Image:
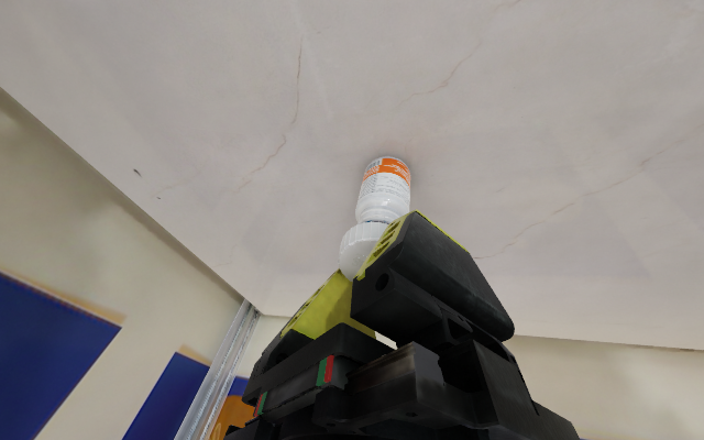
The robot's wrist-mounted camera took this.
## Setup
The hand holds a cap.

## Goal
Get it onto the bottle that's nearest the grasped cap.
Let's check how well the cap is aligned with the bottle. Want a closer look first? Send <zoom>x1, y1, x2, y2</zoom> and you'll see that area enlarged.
<zoom>300, 130, 480, 310</zoom>
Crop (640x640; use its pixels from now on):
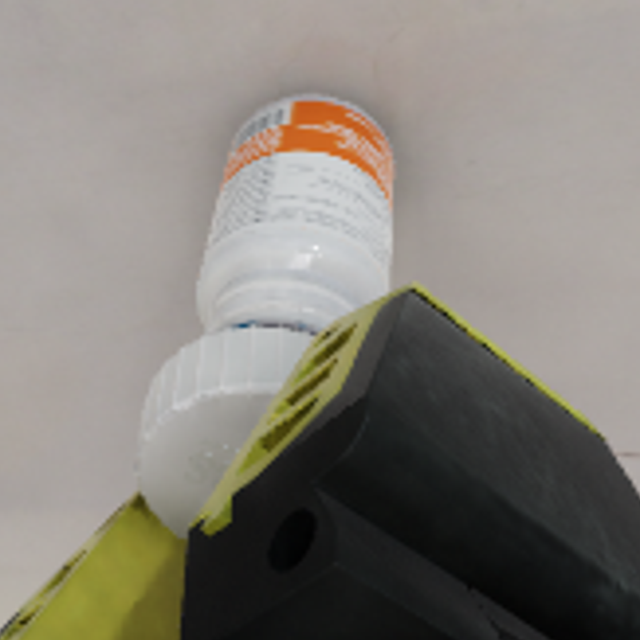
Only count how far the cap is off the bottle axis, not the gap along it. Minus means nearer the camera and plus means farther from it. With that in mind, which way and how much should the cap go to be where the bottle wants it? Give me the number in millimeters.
+21.2 mm
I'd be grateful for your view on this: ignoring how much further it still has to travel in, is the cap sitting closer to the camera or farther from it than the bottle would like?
closer
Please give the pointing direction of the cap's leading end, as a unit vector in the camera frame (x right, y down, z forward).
[0.10, -0.59, 0.80]
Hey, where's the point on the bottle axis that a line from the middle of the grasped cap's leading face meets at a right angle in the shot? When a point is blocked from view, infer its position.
(265, 485)
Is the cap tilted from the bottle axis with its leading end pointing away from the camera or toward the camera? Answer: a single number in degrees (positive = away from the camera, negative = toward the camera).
11.3
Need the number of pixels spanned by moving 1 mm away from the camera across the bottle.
2.9
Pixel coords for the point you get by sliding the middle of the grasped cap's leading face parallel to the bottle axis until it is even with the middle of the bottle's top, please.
(279, 310)
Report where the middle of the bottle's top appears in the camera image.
(280, 379)
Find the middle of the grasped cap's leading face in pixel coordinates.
(263, 419)
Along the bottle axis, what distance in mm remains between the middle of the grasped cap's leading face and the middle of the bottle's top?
26.9 mm
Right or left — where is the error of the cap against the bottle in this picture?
Left
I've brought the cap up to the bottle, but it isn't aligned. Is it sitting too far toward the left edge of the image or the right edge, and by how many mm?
The left edge, 2.1 mm
